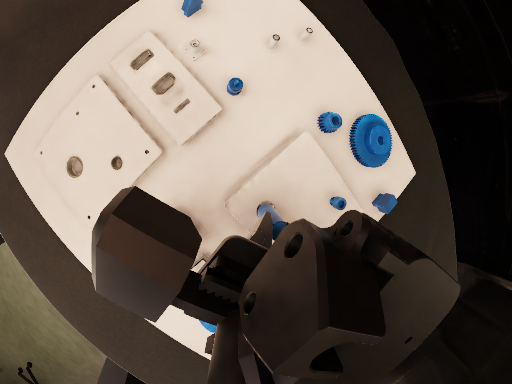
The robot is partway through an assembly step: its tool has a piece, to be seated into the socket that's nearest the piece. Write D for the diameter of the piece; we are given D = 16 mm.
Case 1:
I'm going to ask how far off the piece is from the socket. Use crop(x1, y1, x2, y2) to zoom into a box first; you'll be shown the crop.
crop(220, 160, 320, 260)
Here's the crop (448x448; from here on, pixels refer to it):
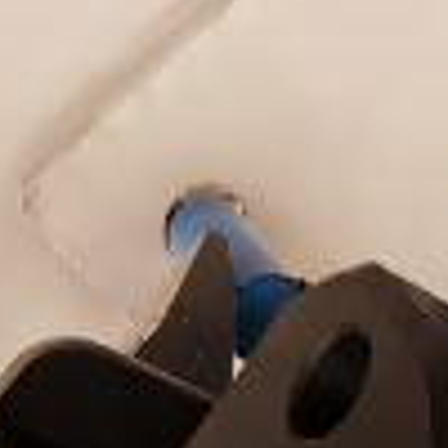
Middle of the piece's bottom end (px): (205, 232)
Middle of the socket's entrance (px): (205, 228)
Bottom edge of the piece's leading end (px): (205, 269)
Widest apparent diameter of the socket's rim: 83 px
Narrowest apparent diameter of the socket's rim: 77 px
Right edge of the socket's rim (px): (245, 226)
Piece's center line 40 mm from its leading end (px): (254, 302)
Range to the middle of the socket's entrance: 21.0 cm
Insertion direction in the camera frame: [-0.21, -0.15, 0.97]
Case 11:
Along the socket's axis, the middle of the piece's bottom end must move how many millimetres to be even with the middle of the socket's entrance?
Hard to tell from this far: roughly 0 to 14 mm. A closer look would settle it.
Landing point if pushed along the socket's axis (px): (204, 231)
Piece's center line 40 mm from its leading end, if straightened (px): (265, 288)
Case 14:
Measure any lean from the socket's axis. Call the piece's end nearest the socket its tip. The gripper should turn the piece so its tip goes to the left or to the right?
So the tip goes to the left.
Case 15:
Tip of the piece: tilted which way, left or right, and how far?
2.7° to the right
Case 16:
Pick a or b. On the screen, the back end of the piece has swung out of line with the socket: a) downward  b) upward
a
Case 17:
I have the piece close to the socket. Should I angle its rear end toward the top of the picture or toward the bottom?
Top
